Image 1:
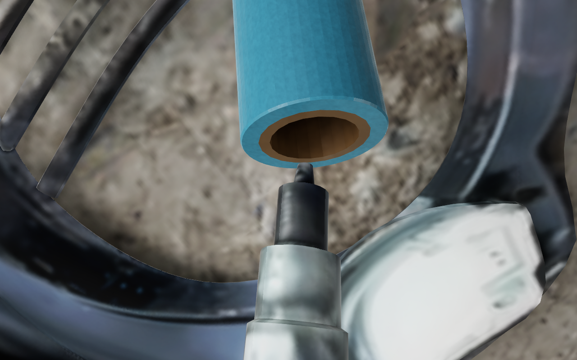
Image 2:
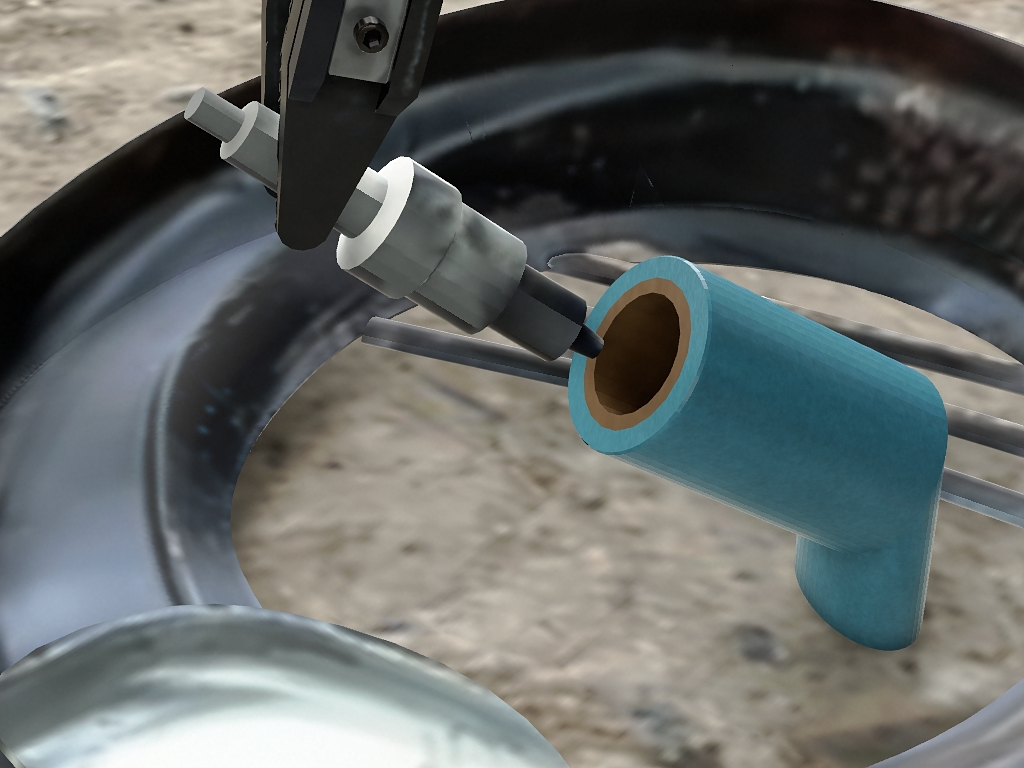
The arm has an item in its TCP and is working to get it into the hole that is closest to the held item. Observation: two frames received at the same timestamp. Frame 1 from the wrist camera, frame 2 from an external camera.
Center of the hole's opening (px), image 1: (314, 139)
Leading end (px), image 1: (305, 165)
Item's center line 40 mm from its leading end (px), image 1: (297, 333)
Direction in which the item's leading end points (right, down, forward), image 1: [0.06, -0.90, 0.43]
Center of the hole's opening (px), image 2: (636, 353)
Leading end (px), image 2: (596, 349)
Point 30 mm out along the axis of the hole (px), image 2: (506, 295)
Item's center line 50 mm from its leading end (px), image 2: (373, 211)
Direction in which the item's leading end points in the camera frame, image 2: [0.77, 0.46, 0.45]
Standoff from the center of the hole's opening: 6 mm
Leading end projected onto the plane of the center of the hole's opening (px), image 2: (620, 359)
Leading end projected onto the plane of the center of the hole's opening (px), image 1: (302, 146)

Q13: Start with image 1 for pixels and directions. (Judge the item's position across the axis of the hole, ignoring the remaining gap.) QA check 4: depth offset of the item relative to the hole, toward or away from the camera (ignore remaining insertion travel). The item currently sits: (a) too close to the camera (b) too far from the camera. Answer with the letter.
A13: b

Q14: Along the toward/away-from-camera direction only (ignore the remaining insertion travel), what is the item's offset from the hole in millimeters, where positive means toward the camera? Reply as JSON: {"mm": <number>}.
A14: {"mm": -3}

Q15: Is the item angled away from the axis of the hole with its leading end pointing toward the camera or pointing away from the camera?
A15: Away

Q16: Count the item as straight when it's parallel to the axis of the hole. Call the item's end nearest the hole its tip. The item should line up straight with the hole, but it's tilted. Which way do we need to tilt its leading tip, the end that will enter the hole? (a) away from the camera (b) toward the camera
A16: b

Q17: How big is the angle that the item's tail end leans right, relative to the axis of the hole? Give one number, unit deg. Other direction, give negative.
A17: -8

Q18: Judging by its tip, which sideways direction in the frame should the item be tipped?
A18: Left

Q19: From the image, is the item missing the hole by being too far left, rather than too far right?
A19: Yes

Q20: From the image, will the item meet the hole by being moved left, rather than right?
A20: No

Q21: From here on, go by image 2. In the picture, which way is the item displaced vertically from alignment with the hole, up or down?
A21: Down

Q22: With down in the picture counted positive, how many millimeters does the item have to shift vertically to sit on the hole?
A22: -2 mm

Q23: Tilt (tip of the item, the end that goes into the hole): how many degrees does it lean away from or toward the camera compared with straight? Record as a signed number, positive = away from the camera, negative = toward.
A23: -7°

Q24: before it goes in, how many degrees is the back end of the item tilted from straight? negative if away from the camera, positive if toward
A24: -7°
